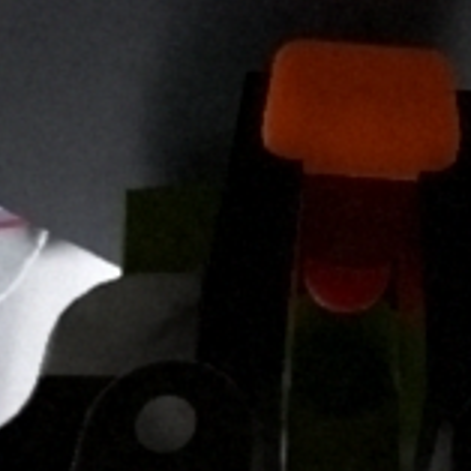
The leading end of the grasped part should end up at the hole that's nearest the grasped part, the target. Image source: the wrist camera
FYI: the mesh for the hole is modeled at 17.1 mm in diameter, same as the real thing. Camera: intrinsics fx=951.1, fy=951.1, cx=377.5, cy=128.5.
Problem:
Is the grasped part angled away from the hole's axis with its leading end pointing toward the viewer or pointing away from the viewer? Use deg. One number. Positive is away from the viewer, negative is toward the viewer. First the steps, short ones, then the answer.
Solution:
If it were straight, the grasped part would be seen about 23° from end-on
It's seen about 45° from end-on
Its tail end leans 45 - 23 = 22° away from the viewer, so its leading end points toward the viewer
So: -22
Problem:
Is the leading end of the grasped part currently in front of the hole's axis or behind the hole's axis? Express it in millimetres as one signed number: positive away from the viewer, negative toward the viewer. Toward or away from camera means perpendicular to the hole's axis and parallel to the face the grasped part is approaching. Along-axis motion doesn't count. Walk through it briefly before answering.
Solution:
Leading end at (343, 299), hole at (340, 348)
Gap along the axis ≈ 8.2 mm
Pushed straight in, it lands at (340, 325)
Its miss has a component of 22.5 px away from the viewer
Scale that way ≈ 7.71 px/mm
Offset = 22.5 / 7.71 = 2.9 mm
So: 2.9
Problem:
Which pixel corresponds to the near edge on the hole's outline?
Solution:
(333, 417)
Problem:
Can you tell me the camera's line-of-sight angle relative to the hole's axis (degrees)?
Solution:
20
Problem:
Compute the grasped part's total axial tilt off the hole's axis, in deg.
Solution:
22
